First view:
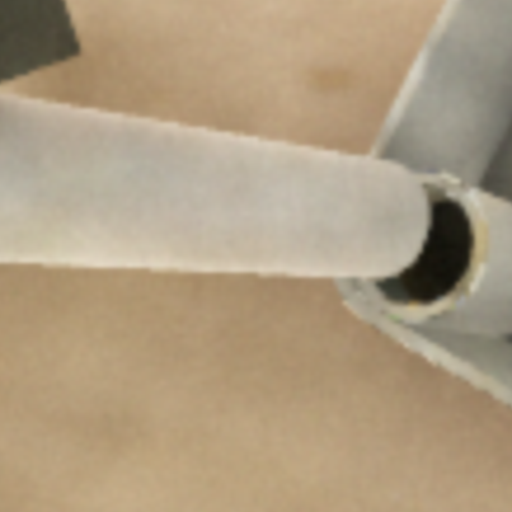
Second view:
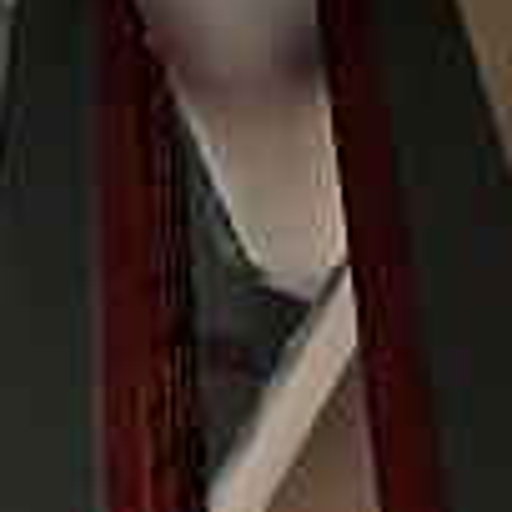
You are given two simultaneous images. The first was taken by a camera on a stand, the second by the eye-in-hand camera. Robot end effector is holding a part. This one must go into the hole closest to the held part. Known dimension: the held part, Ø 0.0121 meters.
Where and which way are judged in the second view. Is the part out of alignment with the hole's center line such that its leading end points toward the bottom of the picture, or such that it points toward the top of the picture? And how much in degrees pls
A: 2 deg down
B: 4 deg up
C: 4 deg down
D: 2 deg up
C
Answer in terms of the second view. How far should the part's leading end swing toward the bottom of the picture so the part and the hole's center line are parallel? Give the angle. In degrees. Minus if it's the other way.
-4
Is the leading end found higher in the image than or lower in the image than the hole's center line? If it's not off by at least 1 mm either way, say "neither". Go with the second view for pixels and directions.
lower
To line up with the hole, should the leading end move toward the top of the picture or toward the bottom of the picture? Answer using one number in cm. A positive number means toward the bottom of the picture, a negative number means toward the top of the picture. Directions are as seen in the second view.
-0.2
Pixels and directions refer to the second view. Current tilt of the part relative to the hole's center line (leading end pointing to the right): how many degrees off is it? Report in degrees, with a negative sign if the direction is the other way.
-9
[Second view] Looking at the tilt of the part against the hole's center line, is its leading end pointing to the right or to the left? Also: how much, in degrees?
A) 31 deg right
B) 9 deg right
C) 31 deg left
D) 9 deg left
D
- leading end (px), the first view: [381, 219]
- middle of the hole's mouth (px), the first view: [415, 244]
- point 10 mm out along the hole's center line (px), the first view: [375, 232]
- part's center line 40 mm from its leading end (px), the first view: [102, 188]
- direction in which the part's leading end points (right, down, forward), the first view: [0.49, 0.11, 0.86]
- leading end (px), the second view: [296, 223]
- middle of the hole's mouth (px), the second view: [279, 205]
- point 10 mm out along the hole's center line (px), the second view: [257, 191]
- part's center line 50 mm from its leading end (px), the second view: [258, 86]
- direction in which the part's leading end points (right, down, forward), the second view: [0.09, 0.38, 0.92]
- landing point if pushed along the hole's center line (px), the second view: [303, 227]
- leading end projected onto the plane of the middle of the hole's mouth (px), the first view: [393, 223]
